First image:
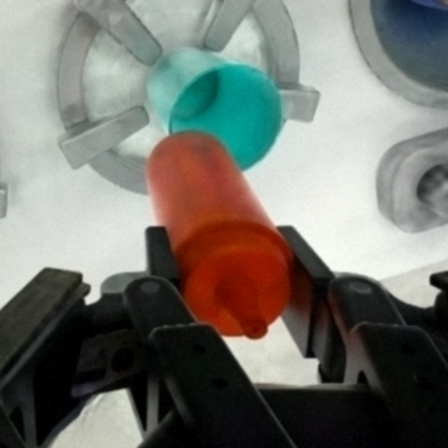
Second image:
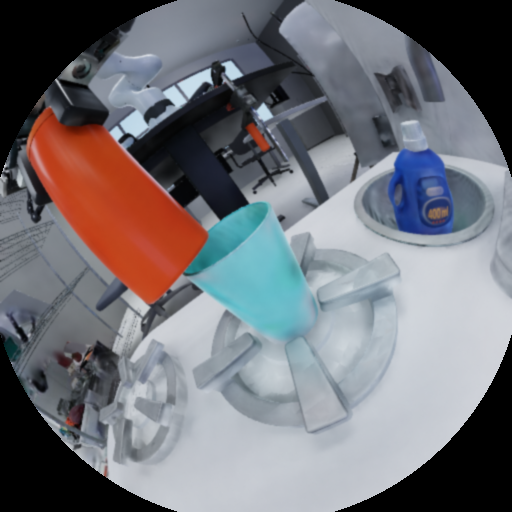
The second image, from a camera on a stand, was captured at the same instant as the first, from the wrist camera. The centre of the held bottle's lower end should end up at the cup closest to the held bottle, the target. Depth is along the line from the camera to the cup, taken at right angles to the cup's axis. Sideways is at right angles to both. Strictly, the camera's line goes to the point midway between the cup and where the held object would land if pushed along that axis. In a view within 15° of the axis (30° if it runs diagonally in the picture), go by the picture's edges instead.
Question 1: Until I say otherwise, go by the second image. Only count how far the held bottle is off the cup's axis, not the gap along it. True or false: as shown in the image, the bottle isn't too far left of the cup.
False
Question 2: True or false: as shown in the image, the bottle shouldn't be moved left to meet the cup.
True
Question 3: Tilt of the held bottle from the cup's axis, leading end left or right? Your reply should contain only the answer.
Right
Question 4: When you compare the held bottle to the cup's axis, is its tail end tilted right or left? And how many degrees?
Left, 5 degrees
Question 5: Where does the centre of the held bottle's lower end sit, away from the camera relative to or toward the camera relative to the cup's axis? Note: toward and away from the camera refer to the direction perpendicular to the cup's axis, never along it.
Toward
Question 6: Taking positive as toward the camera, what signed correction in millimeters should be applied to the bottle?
-8.5 mm
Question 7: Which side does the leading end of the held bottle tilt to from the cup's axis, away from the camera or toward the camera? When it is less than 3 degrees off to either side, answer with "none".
Toward
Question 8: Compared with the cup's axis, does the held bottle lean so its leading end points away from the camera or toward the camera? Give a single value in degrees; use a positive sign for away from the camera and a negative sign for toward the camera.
-8
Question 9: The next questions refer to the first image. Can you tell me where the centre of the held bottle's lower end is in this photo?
(188, 170)
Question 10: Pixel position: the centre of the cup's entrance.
(226, 123)
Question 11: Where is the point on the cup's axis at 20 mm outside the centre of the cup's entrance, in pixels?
(243, 139)
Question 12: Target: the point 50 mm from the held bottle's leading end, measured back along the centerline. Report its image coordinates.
(208, 218)
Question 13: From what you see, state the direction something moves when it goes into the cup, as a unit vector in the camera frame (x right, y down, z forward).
[-0.12, -0.40, 0.91]
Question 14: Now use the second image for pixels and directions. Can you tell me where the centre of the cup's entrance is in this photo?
(222, 234)
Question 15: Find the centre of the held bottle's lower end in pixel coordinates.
(178, 268)
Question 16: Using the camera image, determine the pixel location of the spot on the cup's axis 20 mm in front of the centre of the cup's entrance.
(194, 197)
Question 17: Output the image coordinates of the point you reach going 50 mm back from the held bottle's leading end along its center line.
(95, 181)
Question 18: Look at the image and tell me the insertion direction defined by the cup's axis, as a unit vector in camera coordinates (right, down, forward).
[0.53, 0.71, 0.47]
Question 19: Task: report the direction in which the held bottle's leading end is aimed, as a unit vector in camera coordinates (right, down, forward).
[0.65, 0.67, 0.36]
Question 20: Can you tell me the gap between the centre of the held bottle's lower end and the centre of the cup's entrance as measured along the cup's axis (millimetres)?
4.0 mm
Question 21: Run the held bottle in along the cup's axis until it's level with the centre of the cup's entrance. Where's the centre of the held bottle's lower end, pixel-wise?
(185, 275)
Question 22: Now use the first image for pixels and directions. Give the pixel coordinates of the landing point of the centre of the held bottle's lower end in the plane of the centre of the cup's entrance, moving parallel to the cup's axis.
(186, 166)
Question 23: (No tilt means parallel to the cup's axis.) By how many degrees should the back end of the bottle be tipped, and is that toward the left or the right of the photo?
8°, toward the right.
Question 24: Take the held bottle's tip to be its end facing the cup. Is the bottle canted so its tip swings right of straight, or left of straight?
Right
